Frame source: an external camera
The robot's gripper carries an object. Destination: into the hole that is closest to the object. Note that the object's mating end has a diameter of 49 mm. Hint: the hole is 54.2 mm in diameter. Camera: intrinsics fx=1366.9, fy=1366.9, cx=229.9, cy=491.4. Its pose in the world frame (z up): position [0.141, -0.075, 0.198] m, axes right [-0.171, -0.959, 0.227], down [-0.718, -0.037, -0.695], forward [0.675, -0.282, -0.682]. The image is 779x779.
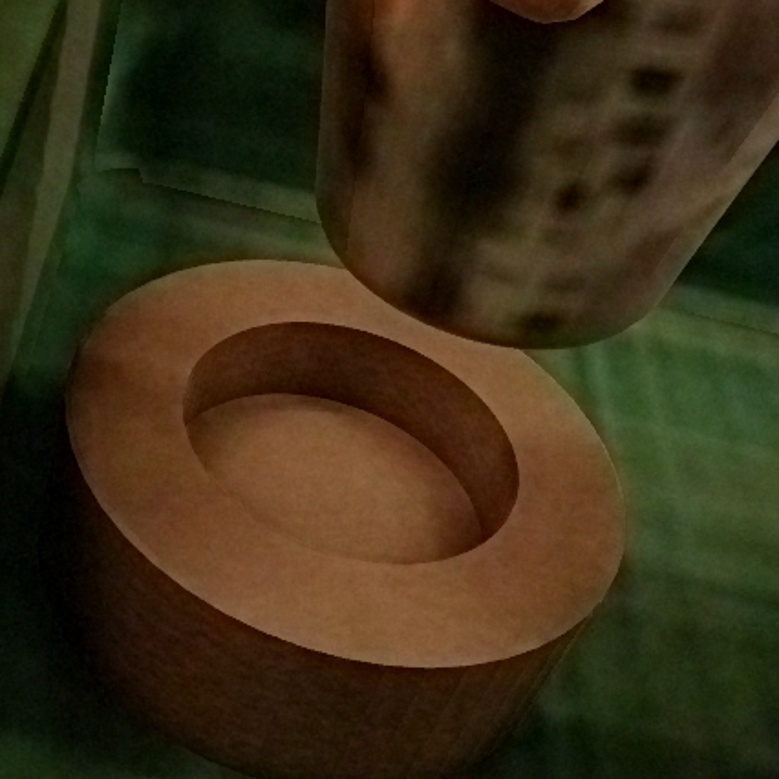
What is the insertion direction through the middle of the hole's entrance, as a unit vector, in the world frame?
[0.00, 0.00, -1.00]

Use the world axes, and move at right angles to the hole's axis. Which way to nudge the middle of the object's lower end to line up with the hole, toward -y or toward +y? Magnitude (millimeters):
0.3 mm +y

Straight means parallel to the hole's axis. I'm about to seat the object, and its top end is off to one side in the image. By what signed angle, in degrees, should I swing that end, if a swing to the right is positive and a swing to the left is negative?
3°

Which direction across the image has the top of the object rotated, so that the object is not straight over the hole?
Left

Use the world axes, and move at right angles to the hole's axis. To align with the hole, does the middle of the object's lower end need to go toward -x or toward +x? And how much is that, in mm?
13.4 mm +x

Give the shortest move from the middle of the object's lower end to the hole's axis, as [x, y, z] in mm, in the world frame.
[13.4, 0.3, 0.0]

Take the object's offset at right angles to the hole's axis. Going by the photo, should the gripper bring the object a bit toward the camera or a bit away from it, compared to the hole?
A bit away from the camera, 11.5 mm.

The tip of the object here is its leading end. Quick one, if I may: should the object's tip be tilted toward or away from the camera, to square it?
Toward

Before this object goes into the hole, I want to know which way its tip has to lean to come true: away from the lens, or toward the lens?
Toward the lens

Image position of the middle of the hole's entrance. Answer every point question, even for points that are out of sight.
x=353, y=433

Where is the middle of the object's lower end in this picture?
x=486, y=239

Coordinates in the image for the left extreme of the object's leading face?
x=323, y=183

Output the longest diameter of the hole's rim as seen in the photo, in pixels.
350

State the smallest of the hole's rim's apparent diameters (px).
220

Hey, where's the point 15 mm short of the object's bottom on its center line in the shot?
x=523, y=136

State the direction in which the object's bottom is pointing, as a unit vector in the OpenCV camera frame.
[-0.15, 0.67, 0.73]

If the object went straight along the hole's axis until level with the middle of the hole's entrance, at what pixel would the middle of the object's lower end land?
x=376, y=495

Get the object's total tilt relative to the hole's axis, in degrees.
5
